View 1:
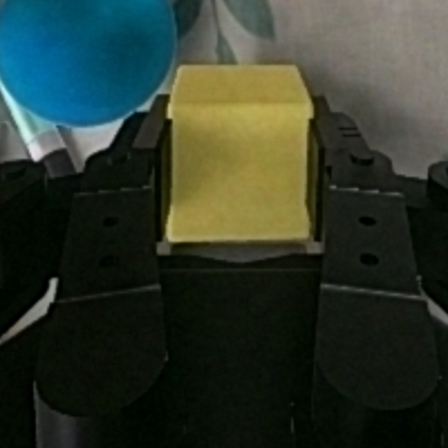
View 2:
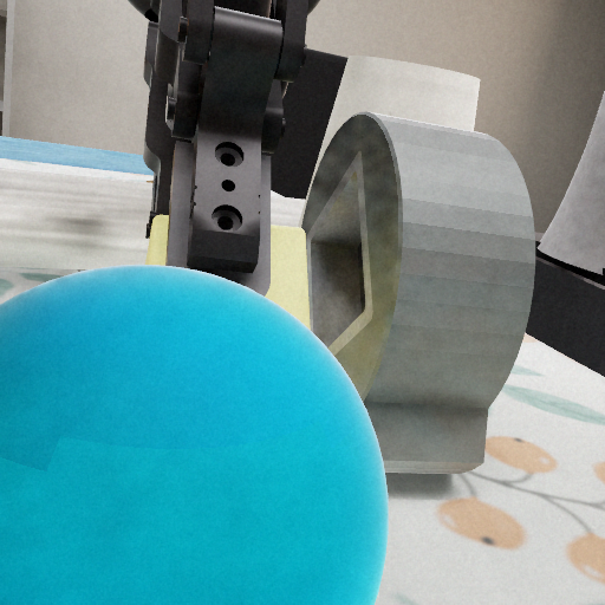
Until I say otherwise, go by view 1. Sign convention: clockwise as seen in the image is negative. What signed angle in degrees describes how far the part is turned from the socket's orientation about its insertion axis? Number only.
2.2
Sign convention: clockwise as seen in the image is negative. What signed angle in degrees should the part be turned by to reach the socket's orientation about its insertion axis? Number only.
-2.2
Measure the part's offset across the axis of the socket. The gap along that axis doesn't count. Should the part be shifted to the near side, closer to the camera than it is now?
Yes
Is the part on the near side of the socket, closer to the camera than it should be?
No
